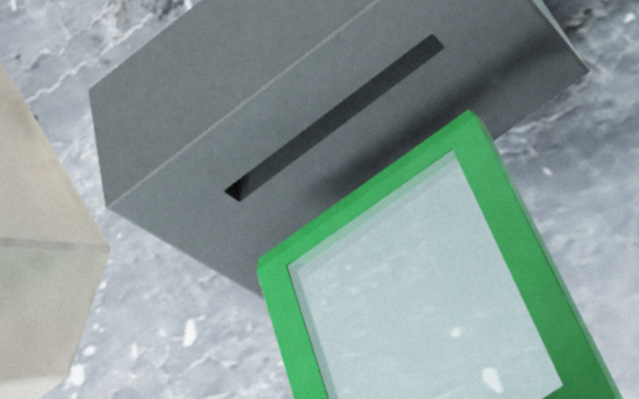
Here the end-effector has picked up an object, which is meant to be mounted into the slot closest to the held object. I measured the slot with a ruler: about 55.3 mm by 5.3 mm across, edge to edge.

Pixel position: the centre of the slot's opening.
(333, 120)

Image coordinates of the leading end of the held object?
(363, 187)

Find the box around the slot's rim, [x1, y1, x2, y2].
[223, 33, 445, 202]

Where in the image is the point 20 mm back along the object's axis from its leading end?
(396, 271)

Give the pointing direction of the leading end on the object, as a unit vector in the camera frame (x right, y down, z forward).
[-0.35, -0.72, 0.60]

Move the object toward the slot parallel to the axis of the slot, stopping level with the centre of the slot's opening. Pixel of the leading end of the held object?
(337, 120)

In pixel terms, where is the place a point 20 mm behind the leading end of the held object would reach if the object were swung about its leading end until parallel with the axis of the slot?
(393, 263)

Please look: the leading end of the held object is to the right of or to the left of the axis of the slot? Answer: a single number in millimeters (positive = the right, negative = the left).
0.8

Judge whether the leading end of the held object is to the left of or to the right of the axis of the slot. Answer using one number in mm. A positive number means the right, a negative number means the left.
0.8

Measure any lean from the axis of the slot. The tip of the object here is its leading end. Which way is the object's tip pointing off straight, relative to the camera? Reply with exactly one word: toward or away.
toward

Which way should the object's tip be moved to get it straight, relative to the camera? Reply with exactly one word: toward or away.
away

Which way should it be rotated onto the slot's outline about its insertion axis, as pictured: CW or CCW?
CW

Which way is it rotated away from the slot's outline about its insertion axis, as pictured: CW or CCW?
CCW

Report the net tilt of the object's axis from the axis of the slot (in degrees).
7
